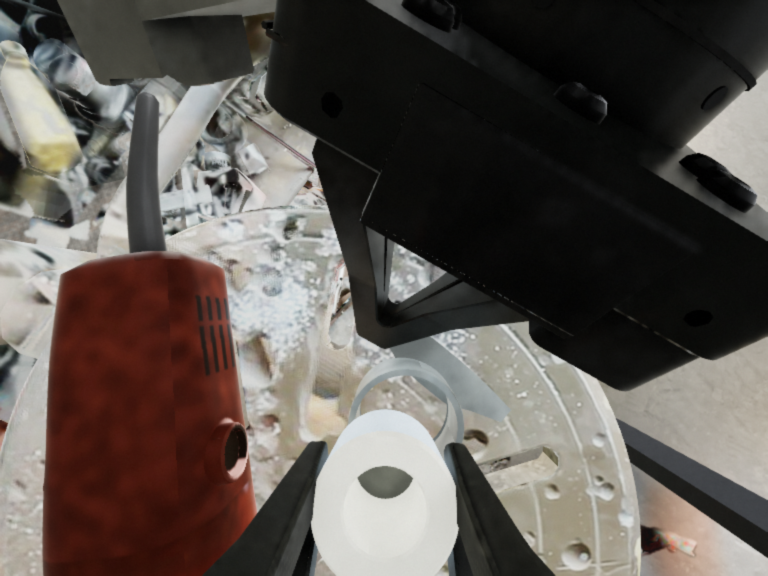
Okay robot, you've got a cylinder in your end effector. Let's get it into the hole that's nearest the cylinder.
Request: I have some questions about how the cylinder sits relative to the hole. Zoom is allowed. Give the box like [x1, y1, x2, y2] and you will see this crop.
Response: [260, 306, 530, 576]
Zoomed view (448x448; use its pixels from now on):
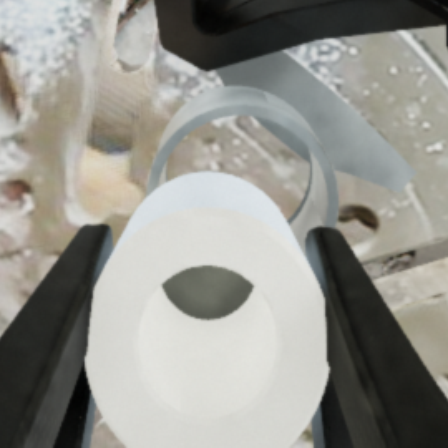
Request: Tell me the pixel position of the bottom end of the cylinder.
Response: (207, 263)
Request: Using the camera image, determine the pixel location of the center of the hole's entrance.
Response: (242, 201)
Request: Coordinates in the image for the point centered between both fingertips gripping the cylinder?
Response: (208, 248)
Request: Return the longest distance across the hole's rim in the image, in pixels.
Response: 174 px
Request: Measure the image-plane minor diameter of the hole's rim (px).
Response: 169 px
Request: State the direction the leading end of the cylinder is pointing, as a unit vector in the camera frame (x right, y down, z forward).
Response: [0.01, 0.18, 0.98]
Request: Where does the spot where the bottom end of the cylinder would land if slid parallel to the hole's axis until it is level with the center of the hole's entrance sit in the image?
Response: (208, 249)
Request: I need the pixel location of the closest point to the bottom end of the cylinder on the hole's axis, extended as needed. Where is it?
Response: (243, 212)
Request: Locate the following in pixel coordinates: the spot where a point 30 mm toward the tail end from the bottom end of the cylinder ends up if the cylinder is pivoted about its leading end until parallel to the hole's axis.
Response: (204, 369)
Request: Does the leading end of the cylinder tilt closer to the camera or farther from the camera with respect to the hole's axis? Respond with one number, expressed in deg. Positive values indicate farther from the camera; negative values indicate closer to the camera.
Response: 9
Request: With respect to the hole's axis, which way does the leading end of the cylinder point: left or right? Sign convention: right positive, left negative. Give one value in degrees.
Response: -1
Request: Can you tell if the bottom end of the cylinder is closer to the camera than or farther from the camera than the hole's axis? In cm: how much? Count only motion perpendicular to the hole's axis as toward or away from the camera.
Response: farther, 0.96 cm
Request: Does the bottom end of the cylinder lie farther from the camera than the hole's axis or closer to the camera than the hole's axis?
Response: farther
